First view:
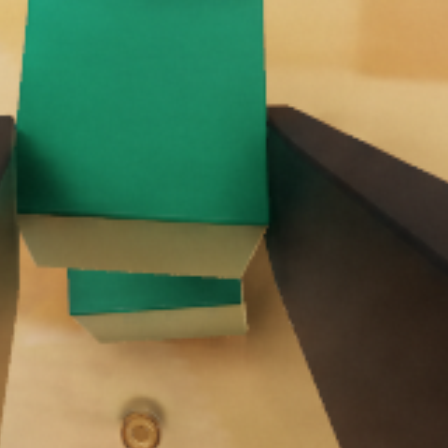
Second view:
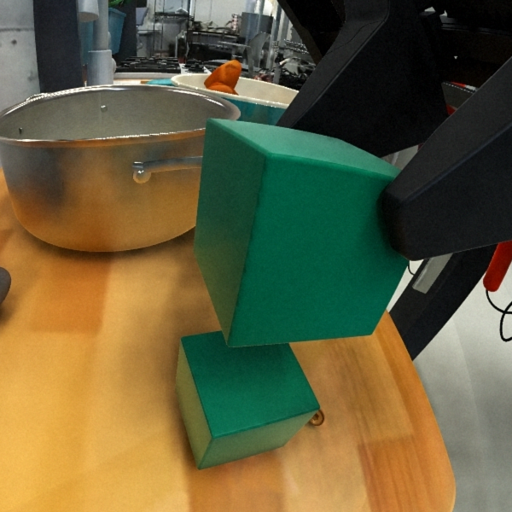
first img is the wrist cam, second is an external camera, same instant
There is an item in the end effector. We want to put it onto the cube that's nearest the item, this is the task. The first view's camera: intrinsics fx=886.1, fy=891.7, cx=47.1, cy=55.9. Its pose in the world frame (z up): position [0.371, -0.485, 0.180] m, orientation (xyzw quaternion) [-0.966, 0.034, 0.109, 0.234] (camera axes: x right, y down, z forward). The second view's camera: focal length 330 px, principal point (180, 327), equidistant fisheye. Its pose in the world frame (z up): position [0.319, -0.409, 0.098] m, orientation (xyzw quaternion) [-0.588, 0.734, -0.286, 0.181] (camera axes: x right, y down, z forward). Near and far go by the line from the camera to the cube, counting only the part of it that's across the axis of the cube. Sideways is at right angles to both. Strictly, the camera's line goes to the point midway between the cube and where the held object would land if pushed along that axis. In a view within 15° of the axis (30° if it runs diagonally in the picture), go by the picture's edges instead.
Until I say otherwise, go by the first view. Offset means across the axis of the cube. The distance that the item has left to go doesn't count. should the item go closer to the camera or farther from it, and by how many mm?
farther from the camera, 1.0 mm
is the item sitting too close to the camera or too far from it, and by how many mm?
too close to the camera, 1.0 mm
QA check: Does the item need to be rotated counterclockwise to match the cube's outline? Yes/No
Yes
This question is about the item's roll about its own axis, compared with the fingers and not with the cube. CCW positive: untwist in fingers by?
+6.6°
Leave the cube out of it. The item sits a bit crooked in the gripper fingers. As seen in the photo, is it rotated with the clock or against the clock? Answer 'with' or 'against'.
with
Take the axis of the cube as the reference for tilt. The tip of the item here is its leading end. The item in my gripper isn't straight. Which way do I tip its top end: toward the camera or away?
Away from the camera.
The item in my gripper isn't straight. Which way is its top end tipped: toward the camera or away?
Toward the camera.
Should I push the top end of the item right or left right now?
Left
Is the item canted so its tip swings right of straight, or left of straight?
Left
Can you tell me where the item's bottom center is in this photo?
(140, 173)
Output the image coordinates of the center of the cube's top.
(147, 223)
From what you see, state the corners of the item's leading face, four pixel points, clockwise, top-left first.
(49, 79), (239, 85), (242, 279), (33, 267)
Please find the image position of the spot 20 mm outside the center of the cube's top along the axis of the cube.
(130, 187)
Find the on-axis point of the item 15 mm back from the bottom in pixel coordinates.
(140, 138)
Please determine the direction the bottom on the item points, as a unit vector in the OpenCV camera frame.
[0.09, 0.43, 0.90]
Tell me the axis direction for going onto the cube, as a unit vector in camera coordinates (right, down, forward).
[0.23, 0.44, 0.87]
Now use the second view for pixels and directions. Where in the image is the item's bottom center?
(278, 290)
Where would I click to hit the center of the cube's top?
(250, 371)
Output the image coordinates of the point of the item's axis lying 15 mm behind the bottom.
(297, 221)
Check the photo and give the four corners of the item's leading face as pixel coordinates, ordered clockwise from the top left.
(192, 252), (308, 253), (372, 336), (227, 349)
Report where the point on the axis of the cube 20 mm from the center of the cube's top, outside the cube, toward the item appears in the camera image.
(273, 319)
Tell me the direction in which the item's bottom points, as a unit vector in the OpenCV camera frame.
[-0.07, 0.73, 0.68]
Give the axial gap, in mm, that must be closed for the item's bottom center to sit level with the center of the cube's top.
26.3 mm
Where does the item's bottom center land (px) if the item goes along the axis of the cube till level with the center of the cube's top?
(248, 363)
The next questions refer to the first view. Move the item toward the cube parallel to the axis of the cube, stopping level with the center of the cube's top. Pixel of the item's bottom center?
(160, 224)
